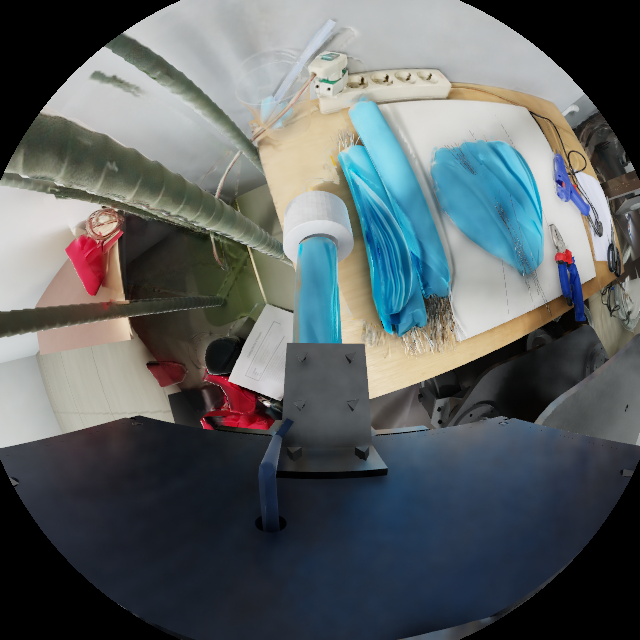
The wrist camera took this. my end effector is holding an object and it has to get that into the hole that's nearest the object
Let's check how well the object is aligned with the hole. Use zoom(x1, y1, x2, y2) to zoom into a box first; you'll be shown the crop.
zoom(210, 180, 390, 360)
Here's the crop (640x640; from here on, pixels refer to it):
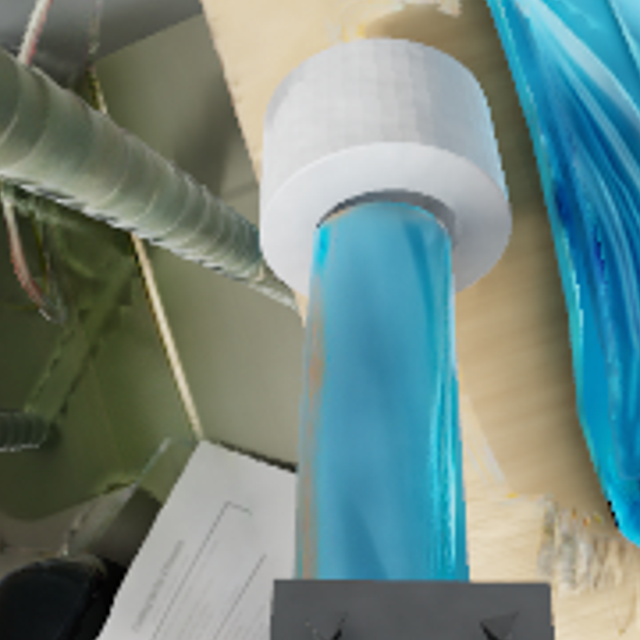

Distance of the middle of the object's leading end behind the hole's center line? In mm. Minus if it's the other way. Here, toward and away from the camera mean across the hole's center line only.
-0.1

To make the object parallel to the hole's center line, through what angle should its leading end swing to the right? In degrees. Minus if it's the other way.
-3
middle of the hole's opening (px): (386, 237)
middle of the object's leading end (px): (381, 240)
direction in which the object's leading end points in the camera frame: [-0.01, -0.92, 0.39]
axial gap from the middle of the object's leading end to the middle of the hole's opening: 1.2 mm
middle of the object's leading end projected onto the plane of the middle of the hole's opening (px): (380, 237)
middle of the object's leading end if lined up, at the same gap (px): (386, 240)
